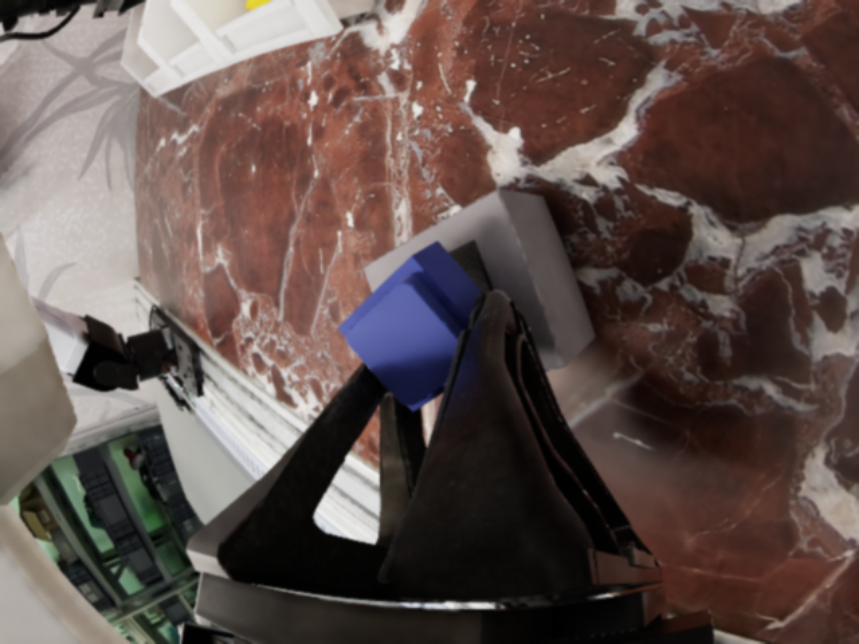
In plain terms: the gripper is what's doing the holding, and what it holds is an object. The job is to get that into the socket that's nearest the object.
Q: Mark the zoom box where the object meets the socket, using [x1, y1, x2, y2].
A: [320, 180, 560, 420]
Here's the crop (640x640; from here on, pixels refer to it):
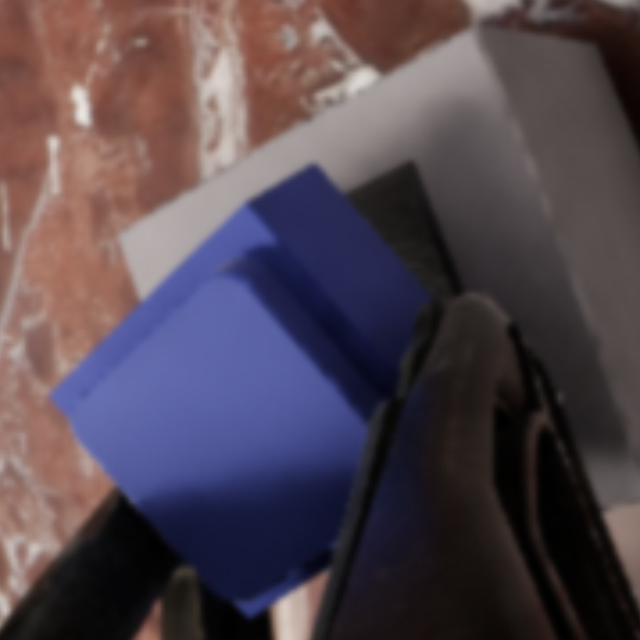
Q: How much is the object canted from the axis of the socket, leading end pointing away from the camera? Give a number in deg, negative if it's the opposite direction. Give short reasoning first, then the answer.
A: Leading end at [311, 359]
20 mm back along its center line: [243, 434]
If it were straight, that would be at [188, 400]
The difference has a component of 33.2 px toward the camera
At about 7.3 px/mm, that's 33.2 / 7.3 = 4.5 mm
Its tail end leans asin(4.5 / 20) = 13° that way, so its leading end points away from the camera
Answer: +13
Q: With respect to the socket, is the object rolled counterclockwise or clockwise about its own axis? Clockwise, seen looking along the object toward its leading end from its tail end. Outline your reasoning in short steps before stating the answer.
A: Across its leading end, its midline runs from [217, 251] to [403, 465]
Matched to the socket, that would run from [243, 233] to [375, 479]
So it's rolled about 15° counterclockwise
Answer: counterclockwise
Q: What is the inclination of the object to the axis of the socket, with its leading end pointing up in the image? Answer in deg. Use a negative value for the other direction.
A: +14
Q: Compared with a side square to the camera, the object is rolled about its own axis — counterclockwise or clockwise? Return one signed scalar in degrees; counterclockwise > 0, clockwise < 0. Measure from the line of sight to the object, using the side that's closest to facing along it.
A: -8
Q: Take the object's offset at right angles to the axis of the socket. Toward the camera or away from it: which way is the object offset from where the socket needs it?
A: Toward
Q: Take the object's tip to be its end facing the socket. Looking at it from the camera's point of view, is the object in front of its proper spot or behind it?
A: front
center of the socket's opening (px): [349, 356]
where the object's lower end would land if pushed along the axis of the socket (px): [364, 341]
